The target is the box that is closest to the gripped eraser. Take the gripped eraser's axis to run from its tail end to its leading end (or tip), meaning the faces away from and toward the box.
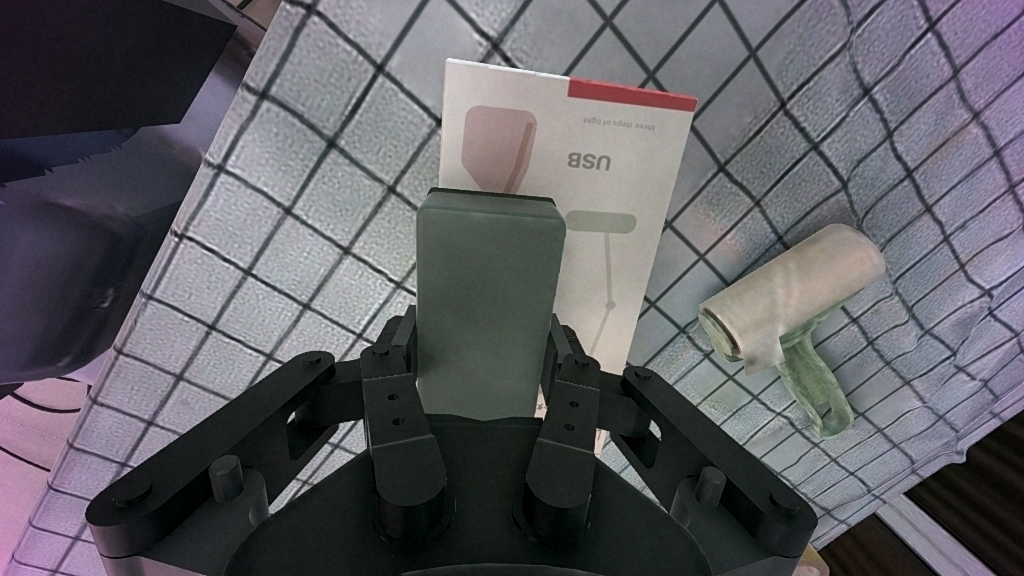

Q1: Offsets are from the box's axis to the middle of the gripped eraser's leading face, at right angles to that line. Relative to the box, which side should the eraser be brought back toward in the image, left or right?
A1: Right

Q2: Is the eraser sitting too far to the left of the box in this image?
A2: Yes

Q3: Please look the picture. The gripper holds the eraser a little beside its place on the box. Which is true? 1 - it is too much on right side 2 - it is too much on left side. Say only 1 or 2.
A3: 2

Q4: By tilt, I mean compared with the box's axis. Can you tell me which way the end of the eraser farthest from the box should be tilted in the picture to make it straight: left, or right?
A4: Right

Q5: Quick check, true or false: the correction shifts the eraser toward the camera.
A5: False

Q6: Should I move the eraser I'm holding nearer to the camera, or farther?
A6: I should move it farther.
